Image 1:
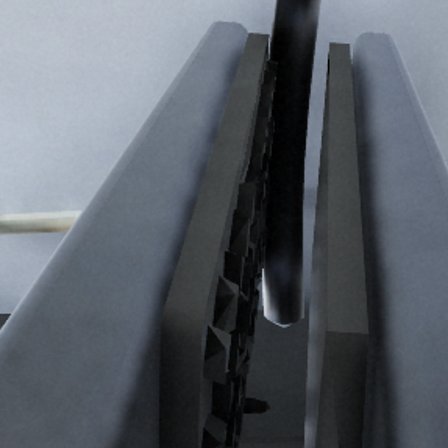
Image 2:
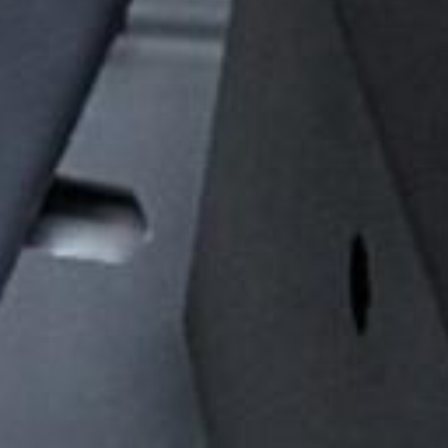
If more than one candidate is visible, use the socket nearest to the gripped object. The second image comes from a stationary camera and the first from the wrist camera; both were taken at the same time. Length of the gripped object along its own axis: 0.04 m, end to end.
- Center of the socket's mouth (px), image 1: (243, 405)
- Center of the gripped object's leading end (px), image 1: (282, 327)
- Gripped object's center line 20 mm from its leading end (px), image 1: (290, 158)
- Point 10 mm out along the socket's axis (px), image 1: (245, 320)
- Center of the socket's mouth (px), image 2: (359, 283)
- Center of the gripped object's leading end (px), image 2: (157, 231)
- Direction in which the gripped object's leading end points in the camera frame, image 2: [0.89, 0.24, 0.40]
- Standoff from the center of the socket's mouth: 0.0092 m
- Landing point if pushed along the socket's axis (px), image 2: (347, 239)
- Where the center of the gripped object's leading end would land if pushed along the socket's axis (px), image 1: (280, 405)
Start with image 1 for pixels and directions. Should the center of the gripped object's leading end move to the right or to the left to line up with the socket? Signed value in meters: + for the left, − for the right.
+0.0041
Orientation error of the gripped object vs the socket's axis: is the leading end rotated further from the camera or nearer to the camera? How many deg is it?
Further, 10°
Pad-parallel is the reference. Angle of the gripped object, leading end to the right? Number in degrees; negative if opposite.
+1
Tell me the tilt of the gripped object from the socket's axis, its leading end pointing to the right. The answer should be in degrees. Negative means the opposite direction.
-1
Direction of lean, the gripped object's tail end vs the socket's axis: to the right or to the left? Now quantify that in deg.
Right, 1°
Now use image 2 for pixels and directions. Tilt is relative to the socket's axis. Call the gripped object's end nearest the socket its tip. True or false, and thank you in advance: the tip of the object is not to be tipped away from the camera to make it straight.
True
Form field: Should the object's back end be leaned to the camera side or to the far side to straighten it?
The back end should be leaned 5° to the far side.
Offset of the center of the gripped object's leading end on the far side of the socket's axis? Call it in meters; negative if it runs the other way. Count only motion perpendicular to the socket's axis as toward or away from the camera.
+0.0035
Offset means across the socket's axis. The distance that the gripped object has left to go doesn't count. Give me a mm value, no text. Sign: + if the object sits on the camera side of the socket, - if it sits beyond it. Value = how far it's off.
-3.5
